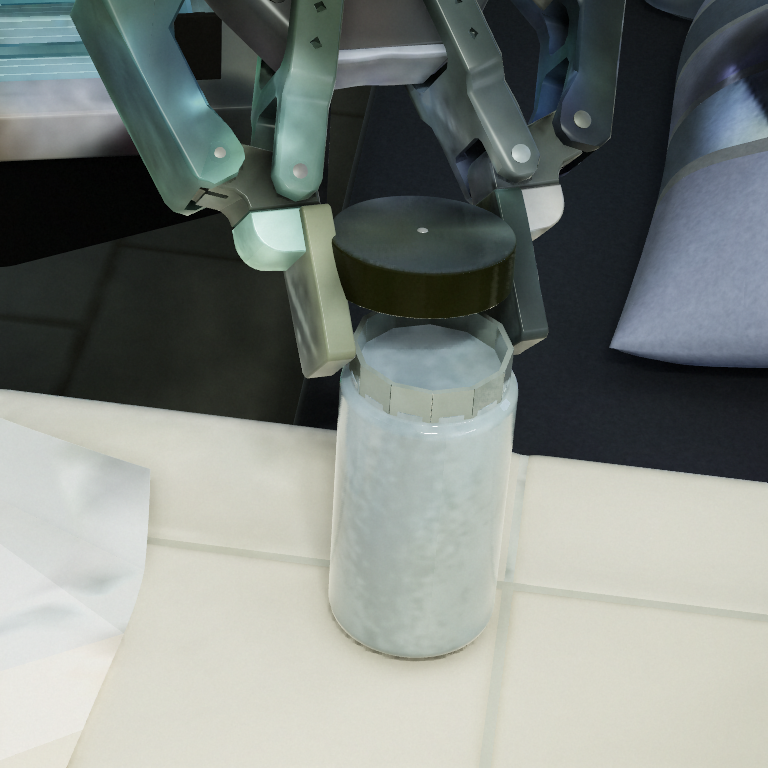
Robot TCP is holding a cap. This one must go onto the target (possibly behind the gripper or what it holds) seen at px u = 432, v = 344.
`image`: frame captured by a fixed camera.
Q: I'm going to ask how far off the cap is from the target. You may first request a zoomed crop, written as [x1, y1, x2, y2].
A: [250, 130, 560, 440]
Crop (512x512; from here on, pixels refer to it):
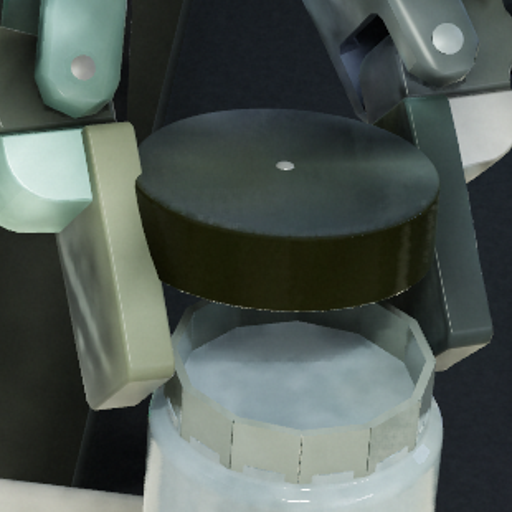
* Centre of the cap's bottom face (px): [280, 245]
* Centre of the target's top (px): [302, 354]
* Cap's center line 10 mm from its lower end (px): [284, 181]
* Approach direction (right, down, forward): [-0.06, 0.79, 0.61]
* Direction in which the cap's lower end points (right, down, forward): [-0.05, 0.89, 0.46]
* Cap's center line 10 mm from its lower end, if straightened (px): [284, 187]

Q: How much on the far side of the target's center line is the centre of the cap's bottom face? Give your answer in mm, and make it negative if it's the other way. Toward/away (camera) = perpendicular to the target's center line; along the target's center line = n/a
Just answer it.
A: 10

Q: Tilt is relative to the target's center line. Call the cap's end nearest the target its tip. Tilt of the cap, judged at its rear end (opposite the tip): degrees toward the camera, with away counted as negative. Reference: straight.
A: -10°

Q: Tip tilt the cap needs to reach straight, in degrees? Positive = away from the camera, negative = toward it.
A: +10°
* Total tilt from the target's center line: 10 degrees
